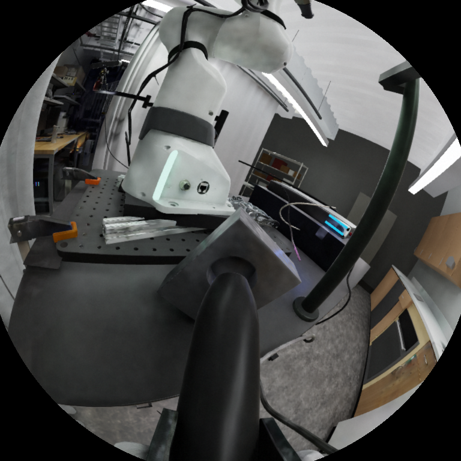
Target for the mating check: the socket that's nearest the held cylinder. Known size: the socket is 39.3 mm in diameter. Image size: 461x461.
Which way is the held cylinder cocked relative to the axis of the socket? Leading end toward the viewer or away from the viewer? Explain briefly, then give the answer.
If it were straight, the held cylinder would be seen about 40° from end-on
It's seen about 50° from end-on
Its rear end leans 50 - 40 = 10° away from the viewer, so its leading end points toward the viewer
Final answer: toward

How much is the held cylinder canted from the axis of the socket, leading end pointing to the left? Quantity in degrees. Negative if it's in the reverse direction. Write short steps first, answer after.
Leading end at (231, 282)
50 mm back along its center line: (224, 346)
If it were straight, that would be at (223, 340)
The difference has a component of 1.7 px to the right
At about 1.85 px/mm, that's 1.7 / 1.85 = 0.9 mm
Its rear end leans asin(0.9 / 50) = 1° that way, so its leading end points to the left
Final answer: 1
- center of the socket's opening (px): (231, 277)
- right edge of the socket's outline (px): (257, 280)
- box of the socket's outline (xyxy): [206, 255, 257, 295]
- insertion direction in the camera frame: [0.08, -0.38, 0.92]
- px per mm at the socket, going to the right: 1.3
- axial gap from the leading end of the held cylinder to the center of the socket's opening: 5.1 mm
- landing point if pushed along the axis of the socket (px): (231, 278)
